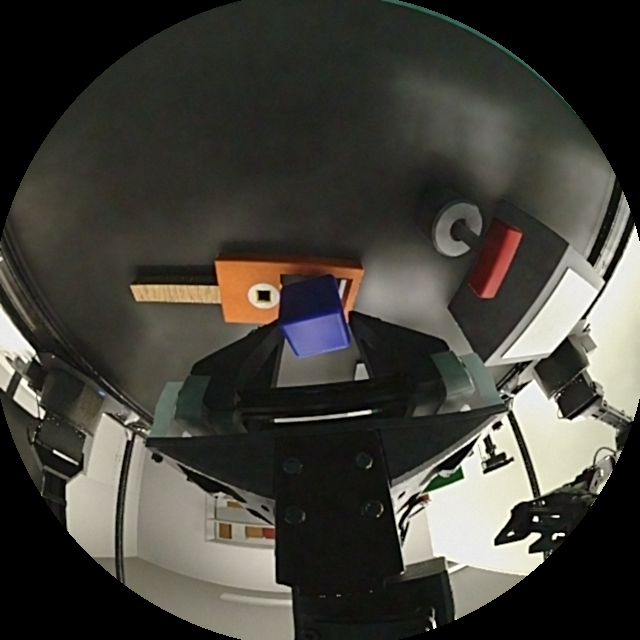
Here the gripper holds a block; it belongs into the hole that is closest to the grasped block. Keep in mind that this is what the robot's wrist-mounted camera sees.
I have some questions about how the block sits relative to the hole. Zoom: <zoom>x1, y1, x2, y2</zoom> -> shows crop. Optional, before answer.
<zoom>240, 240, 380, 380</zoom>
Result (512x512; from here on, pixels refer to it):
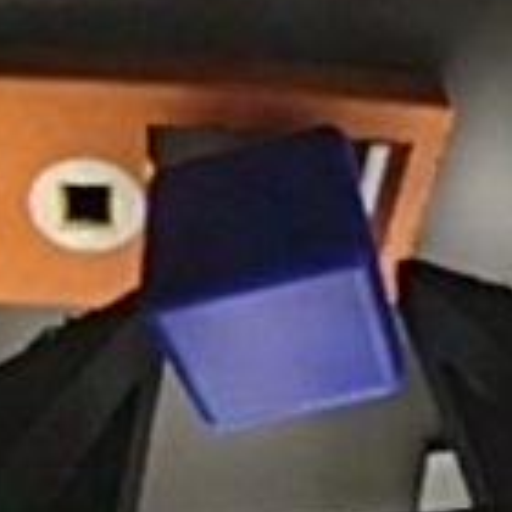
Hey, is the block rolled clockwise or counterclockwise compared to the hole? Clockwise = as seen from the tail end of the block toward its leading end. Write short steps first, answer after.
Across its leading end, its midline runs from x=178, y=234 to x=356, y=188
Matched to the hole, that would run from x=173, y=206 to x=356, y=216
So it's rolled about 22° counterclockwise
=> Counterclockwise
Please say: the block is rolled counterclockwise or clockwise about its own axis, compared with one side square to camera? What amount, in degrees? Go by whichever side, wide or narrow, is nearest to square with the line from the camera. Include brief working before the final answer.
Across its leading end, its midline runs from x=178, y=234 to x=356, y=188
Square to the camera, that would run from x=174, y=221 to x=358, y=202
So it's rolled about 11° counterclockwise
=> 11° counterclockwise
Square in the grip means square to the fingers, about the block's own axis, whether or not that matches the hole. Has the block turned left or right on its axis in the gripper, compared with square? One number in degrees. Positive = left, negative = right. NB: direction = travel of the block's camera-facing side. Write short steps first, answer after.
Across its leading end, its midline runs from x=178, y=234 to x=356, y=188
Square in the fingers, that would run from x=174, y=220 to x=358, y=202
So it's rolled about 11° left
=> 11
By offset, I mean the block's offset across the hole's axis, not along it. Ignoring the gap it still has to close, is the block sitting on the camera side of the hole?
Yes
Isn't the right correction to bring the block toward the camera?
No
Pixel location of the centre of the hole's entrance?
x=268, y=216
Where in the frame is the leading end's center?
x=266, y=211
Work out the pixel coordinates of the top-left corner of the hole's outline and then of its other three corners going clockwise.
x=146, y=123, x=412, y=142, x=369, y=294, x=141, y=283
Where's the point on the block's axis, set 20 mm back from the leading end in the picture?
x=272, y=275
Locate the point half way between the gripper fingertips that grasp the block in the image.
x=278, y=284
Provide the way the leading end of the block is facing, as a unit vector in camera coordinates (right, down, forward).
[-0.09, -0.69, 0.72]
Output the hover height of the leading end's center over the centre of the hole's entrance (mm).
5.2
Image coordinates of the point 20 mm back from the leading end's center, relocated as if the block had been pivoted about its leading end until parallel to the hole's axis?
x=272, y=276
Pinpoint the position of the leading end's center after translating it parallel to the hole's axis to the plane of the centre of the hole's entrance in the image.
x=264, y=195
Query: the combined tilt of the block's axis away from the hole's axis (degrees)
1
